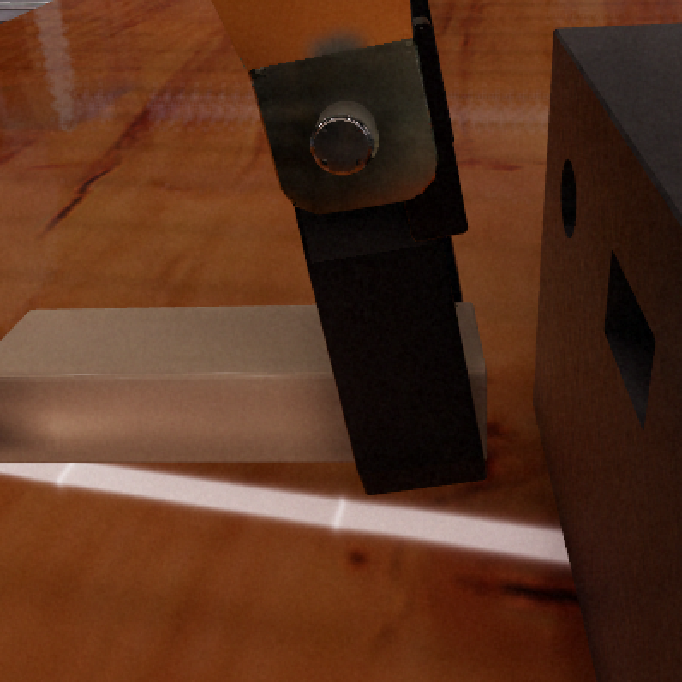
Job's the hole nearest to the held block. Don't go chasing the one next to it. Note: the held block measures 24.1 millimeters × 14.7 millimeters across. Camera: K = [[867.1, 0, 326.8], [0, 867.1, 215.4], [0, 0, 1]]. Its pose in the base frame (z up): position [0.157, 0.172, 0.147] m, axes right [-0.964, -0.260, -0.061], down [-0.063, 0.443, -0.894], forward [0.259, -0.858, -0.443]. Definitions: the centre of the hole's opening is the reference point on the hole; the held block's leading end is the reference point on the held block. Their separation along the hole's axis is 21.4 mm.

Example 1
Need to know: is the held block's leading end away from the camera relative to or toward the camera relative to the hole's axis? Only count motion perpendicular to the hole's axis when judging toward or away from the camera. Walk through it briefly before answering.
Leading end at (479, 376), hole at (626, 334)
Gap along the axis ≈ 21.4 mm
Pushed straight in, it lands at (623, 375)
Its miss has a component of 6.0 px away from the camera
Scale that way ≈ 1.69 px/mm
Offset = 6.0 / 1.69 = 3.6 mm
=> away

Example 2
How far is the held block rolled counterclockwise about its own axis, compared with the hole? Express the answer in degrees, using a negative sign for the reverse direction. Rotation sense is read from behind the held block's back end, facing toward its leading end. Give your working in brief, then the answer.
Across its leading end, its midline runs from (479, 418) to (479, 333)
Matched to the hole, that would run from (479, 414) to (480, 336)
So it's rolled about 8° counterclockwise
=> 8

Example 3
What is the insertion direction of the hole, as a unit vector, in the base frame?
[-0.98, -0.20, 0.00]

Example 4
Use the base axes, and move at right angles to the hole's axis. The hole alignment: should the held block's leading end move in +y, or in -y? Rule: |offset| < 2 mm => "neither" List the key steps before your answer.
Move down in the image ≈ -5.9 mm, along [-0.12, 0.57, -0.81]
Move away from the camera ≈ -3.5 mm, along [0.16, -0.79, -0.59]
y: -5.9 × 0.57 + -3.5 × -0.79 = -0.6 mm
=> neither

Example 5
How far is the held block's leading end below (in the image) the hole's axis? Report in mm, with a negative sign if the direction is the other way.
5.9

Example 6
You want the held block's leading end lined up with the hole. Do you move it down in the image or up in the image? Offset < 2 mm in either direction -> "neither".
up

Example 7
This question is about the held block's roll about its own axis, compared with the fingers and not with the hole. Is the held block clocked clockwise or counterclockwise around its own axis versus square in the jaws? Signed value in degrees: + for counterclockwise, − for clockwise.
0

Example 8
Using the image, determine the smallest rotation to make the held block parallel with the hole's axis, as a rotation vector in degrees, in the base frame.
[0, 0, 0]

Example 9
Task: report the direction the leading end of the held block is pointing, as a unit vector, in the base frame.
[-0.98, -0.19, 0.00]

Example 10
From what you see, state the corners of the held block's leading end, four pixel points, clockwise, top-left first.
(473, 300), (487, 372), (487, 464), (473, 380)

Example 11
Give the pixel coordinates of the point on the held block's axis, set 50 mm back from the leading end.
(158, 380)

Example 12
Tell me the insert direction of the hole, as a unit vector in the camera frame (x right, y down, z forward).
[1.00, -0.03, -0.08]

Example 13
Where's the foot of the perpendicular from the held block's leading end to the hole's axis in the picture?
(480, 336)

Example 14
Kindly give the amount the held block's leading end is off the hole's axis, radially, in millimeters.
6.9 mm
